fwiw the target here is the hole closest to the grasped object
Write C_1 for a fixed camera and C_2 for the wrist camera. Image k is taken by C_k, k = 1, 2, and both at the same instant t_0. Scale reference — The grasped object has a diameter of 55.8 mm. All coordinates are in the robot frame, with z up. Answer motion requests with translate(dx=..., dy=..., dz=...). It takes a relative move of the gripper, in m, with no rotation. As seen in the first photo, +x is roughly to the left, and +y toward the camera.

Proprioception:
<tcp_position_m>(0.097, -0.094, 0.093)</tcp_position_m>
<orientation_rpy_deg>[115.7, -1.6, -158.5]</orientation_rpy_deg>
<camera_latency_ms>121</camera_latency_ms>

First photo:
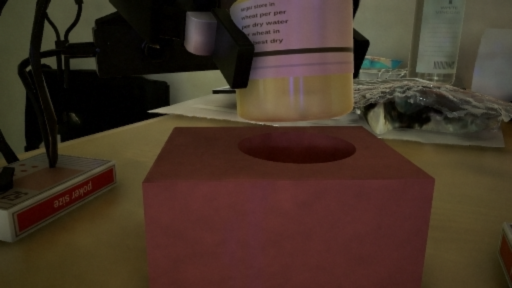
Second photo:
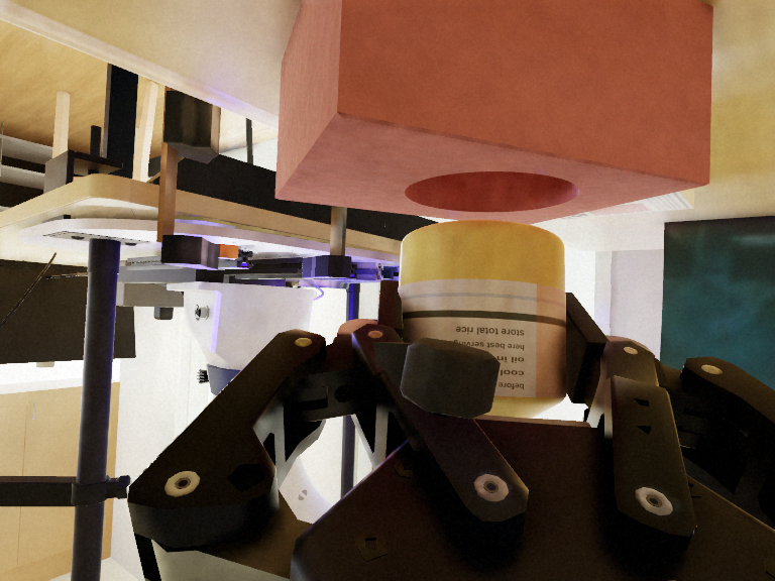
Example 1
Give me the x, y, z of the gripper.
(0.097, -0.094, 0.093)
